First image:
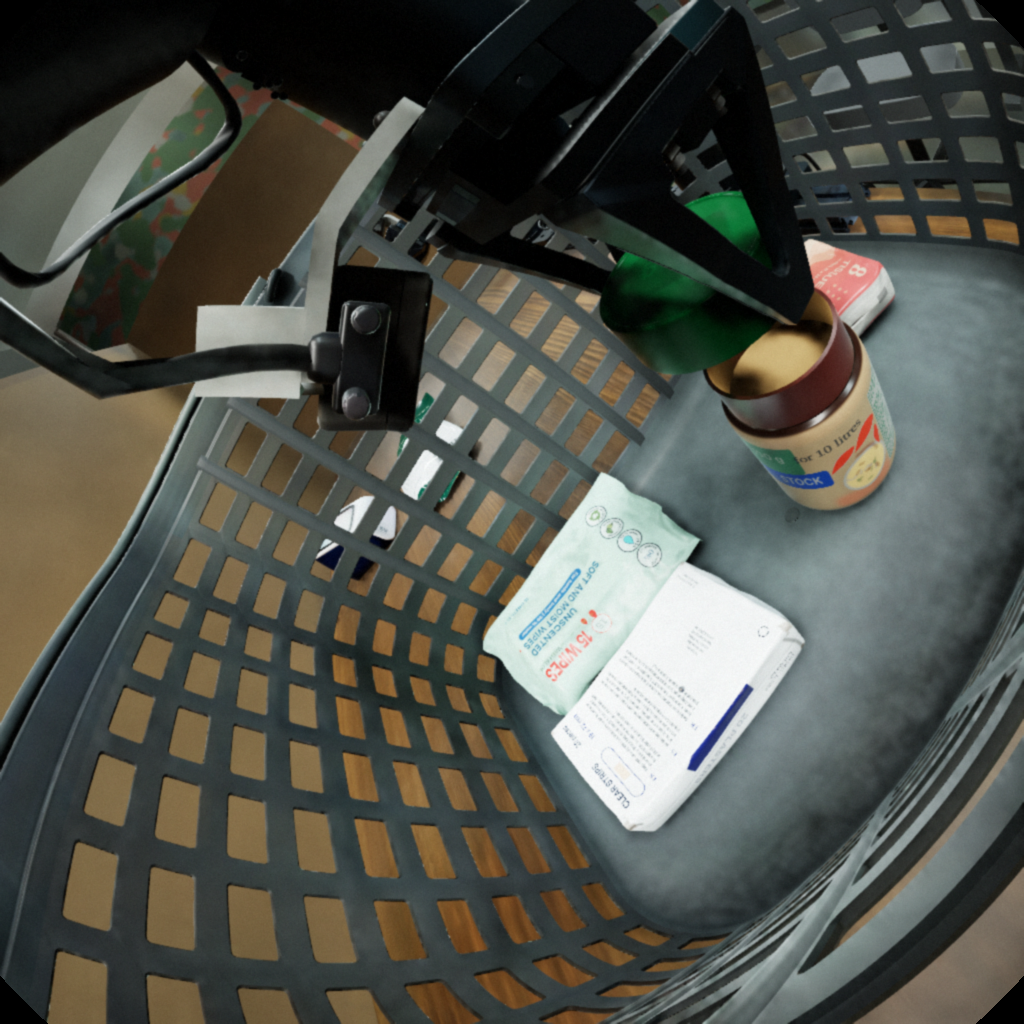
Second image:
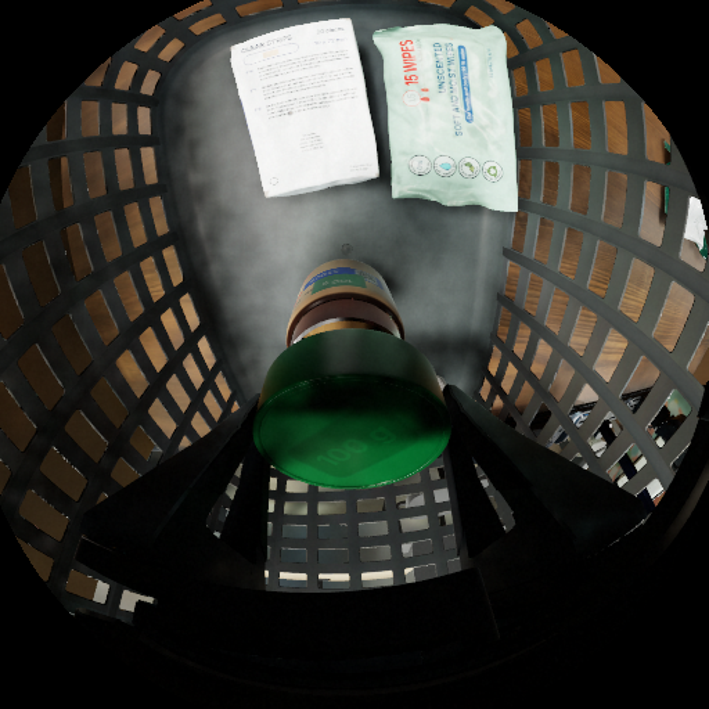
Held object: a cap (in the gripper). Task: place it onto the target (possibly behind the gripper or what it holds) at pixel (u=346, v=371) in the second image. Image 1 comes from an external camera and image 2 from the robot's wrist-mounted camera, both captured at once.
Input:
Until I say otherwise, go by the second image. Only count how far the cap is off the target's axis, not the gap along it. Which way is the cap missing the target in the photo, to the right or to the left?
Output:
It's missing it to the right.
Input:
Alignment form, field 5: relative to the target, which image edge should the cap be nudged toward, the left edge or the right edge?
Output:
Left edge
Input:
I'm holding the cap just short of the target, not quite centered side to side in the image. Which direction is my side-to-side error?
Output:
Rightward.
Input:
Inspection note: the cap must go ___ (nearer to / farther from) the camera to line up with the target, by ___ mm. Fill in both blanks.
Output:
Farther from, 8 mm
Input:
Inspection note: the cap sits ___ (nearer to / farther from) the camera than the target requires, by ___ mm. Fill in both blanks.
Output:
Nearer to, 8 mm
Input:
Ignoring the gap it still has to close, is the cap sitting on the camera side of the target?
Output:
Yes
